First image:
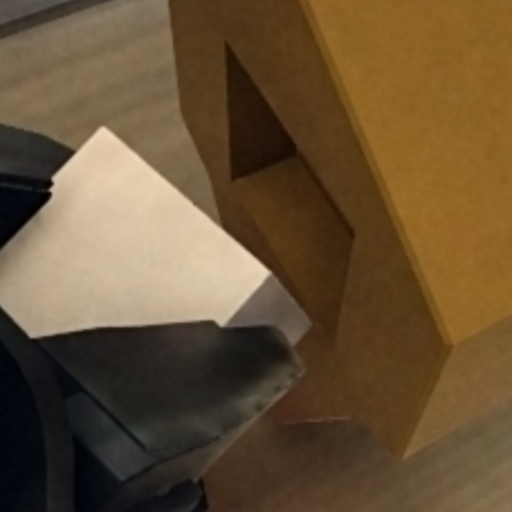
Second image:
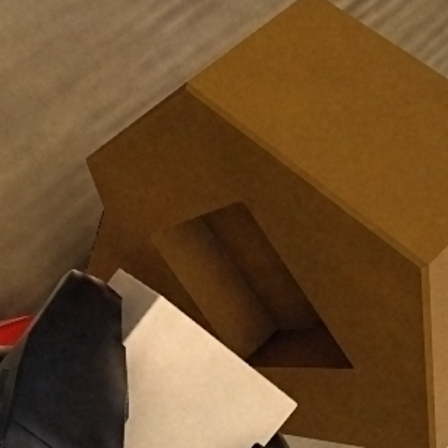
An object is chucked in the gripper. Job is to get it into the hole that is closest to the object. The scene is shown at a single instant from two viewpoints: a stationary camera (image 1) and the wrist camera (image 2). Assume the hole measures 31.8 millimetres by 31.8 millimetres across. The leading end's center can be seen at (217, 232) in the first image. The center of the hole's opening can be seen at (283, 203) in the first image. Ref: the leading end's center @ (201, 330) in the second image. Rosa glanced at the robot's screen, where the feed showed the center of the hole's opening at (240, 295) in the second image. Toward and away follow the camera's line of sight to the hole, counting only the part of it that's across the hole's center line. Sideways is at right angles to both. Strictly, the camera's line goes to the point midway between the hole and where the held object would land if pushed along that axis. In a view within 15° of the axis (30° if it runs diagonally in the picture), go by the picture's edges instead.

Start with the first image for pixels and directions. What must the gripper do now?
Swing the object's back end 23 degrees up in the image and 9 degrees closer to the camera, pivoting on its leading end. Roll it 3 degrees counterclockwise, as seen from its back end. Then slide it straight in.
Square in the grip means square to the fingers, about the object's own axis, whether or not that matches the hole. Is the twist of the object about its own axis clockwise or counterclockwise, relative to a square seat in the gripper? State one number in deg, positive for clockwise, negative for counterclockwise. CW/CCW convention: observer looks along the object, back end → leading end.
0
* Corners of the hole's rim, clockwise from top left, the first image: (224, 38), (355, 232), (334, 347), (230, 182)
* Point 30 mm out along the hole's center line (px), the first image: (70, 297)
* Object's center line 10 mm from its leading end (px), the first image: (165, 289)
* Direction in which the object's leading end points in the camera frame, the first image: [0.66, -0.74, 0.11]
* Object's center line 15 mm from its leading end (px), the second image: (145, 400)
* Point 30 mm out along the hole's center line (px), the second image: (115, 409)
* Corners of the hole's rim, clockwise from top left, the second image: (147, 235), (241, 199), (354, 368), (240, 366)
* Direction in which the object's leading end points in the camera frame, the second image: [0.61, -0.79, -0.07]
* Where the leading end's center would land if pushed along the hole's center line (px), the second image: (240, 295)
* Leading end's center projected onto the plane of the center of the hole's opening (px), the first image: (283, 203)
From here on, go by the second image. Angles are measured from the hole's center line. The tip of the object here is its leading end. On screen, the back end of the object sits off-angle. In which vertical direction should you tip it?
Up
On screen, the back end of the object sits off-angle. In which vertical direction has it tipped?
Down
